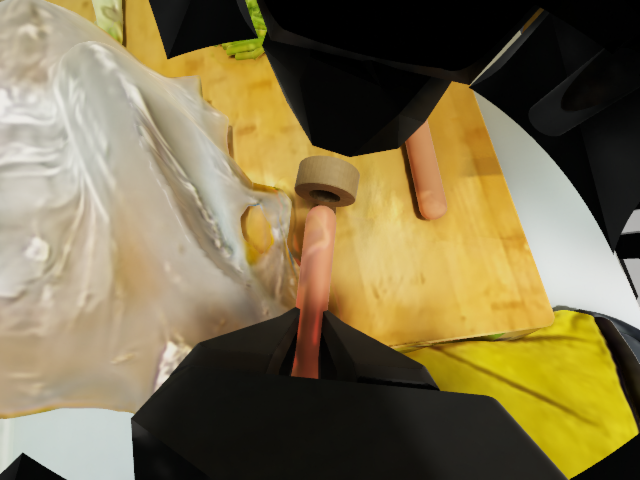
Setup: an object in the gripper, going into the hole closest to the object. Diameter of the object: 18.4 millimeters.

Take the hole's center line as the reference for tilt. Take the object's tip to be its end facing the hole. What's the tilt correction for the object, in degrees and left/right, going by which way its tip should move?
5° right

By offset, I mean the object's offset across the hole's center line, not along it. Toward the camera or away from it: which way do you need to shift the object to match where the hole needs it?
Away

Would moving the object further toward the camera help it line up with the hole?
No

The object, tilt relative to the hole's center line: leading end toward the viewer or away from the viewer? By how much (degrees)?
toward, 1°

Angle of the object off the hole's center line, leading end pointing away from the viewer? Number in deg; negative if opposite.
-1
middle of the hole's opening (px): [324, 196]
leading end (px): [323, 205]
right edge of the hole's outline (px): [340, 199]
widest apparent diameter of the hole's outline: 32 px
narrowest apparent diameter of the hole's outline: 11 px
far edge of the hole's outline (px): [323, 201]
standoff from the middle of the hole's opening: 7 mm
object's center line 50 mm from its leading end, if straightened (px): [306, 287]
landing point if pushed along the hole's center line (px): [325, 195]
